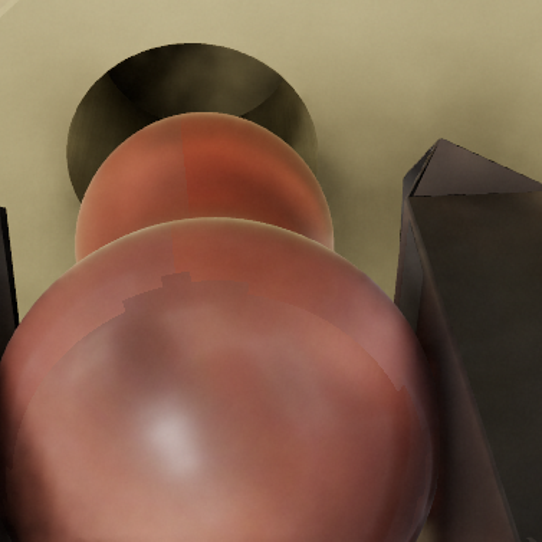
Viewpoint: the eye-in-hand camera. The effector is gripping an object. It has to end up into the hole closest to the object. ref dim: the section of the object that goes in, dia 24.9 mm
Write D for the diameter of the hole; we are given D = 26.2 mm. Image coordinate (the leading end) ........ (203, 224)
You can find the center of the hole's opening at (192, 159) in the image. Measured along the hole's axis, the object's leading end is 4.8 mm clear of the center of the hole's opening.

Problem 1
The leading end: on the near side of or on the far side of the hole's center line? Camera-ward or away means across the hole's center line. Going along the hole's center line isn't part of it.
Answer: Far side

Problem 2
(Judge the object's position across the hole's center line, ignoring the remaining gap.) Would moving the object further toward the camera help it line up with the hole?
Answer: Yes

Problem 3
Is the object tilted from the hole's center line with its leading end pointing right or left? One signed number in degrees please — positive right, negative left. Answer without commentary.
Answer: -1

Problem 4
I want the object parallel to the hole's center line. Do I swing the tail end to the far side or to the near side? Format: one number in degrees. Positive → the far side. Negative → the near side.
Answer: 16

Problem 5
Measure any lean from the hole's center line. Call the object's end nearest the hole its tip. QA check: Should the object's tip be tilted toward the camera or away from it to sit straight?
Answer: The tip should be tilted 16° toward the camera.

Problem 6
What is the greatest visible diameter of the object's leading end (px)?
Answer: 233

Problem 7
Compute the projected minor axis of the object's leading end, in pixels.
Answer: 222

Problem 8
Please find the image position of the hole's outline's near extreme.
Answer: (195, 42)

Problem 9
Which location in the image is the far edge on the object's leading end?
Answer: (200, 333)

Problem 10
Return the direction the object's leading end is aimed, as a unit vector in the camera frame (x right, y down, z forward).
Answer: [-0.01, -0.26, 0.97]

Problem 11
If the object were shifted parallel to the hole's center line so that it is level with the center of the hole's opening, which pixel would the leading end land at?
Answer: (203, 200)

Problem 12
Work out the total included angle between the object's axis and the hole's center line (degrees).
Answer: 16
